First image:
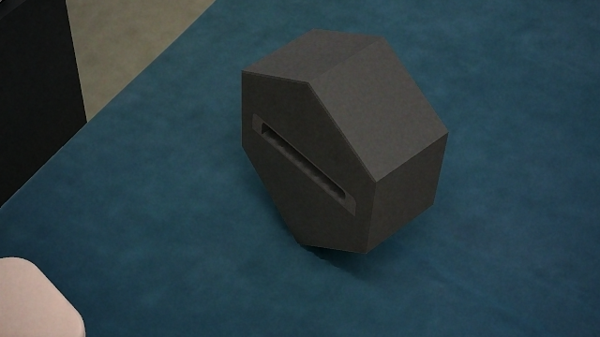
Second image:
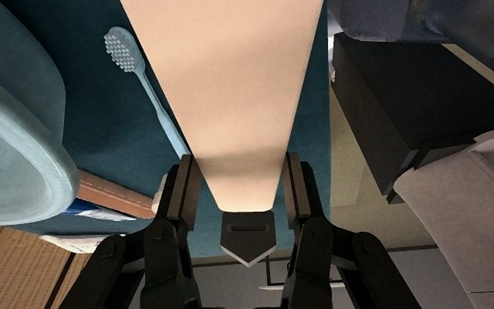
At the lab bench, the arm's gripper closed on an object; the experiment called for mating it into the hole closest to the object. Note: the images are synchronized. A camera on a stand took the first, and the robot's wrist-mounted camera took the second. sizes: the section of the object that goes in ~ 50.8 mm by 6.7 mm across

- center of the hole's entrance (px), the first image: (302, 162)
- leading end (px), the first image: (58, 292)
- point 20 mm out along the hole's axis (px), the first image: (266, 185)
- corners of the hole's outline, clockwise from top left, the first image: (261, 120), (346, 192), (344, 206), (261, 134)
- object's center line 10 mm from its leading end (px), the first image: (34, 306)
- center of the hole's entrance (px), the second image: (248, 228)
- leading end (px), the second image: (245, 208)
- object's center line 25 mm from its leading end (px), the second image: (244, 200)
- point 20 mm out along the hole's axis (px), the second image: (247, 223)
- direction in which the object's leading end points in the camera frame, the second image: [0.03, 0.54, 0.84]
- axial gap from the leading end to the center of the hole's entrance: 120.2 mm
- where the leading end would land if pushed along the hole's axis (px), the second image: (248, 239)
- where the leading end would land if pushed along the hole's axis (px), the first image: (303, 135)

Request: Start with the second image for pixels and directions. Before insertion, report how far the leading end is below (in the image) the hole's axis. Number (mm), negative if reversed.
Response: 16.7

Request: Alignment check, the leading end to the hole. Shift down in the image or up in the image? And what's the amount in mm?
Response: up, 16.7 mm

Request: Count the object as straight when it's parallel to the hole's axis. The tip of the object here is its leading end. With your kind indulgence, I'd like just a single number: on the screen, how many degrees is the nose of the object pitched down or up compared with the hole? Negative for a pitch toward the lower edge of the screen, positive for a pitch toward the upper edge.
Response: +4°

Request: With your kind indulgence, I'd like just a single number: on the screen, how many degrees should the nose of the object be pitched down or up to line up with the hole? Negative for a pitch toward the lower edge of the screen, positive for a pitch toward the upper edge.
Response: -4°
